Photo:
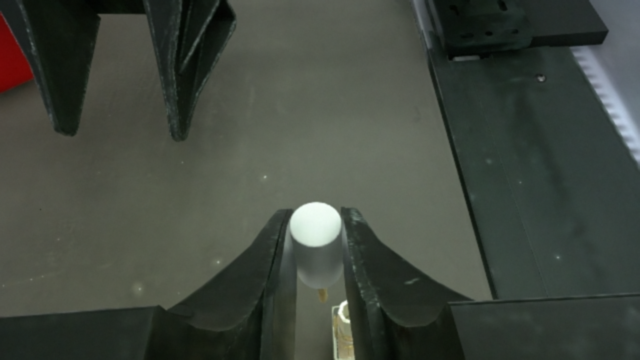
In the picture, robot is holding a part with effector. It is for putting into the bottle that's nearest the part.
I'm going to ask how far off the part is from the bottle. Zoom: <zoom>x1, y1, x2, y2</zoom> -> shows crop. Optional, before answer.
<zoom>250, 220, 390, 360</zoom>
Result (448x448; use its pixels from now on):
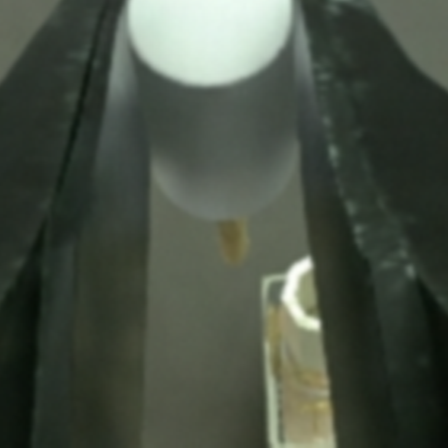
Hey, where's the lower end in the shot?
(235, 255)
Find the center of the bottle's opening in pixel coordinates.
(323, 292)
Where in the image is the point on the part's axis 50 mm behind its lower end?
(211, 39)
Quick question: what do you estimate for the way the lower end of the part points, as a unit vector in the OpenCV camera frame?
[0.05, 0.60, 0.80]
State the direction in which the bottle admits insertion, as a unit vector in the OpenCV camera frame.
[0.06, 0.59, 0.81]
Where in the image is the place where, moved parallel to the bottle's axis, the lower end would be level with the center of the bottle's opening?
(246, 336)
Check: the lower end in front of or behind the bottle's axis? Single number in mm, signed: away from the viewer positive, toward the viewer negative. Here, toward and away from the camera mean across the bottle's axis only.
-5.2
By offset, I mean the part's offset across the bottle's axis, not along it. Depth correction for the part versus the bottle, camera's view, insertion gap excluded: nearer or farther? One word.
farther
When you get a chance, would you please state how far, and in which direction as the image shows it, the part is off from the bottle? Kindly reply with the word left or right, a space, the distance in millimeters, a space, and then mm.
left 10.8 mm
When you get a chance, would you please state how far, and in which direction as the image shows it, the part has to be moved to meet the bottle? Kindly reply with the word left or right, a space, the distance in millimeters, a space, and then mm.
right 10.8 mm
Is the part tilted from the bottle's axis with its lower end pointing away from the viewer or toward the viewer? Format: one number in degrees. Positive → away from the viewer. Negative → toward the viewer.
-1
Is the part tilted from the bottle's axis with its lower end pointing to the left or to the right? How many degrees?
left, 1°
